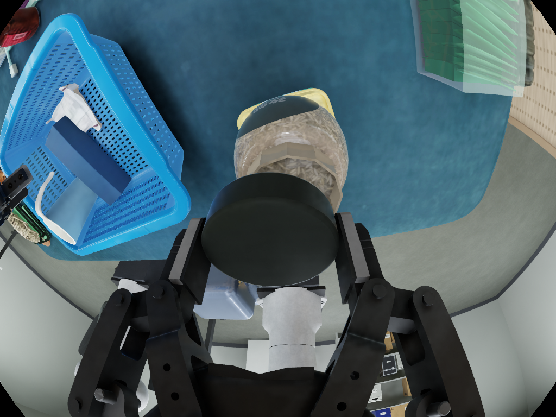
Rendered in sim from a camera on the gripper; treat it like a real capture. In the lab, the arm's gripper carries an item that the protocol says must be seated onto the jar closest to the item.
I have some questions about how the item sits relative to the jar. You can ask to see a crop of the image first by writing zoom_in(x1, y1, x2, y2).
zoom_in(150, 50, 400, 300)
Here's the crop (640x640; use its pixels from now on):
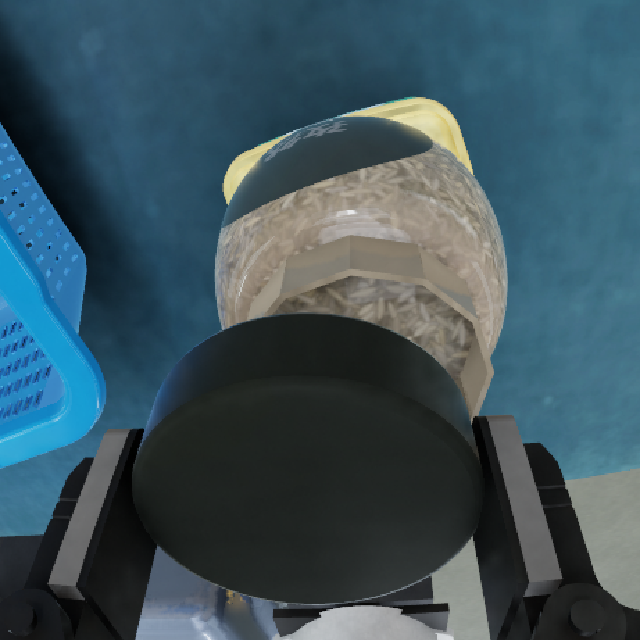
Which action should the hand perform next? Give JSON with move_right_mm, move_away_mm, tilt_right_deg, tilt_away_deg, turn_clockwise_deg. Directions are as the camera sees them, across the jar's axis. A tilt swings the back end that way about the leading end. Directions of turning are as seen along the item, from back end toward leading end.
{"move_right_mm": 11.4, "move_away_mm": -1.7, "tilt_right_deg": -1, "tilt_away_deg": 0, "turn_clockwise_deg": 0}
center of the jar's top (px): (365, 383)
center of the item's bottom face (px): (310, 443)
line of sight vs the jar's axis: 39 degrees
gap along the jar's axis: 17 mm
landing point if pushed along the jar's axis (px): (313, 388)
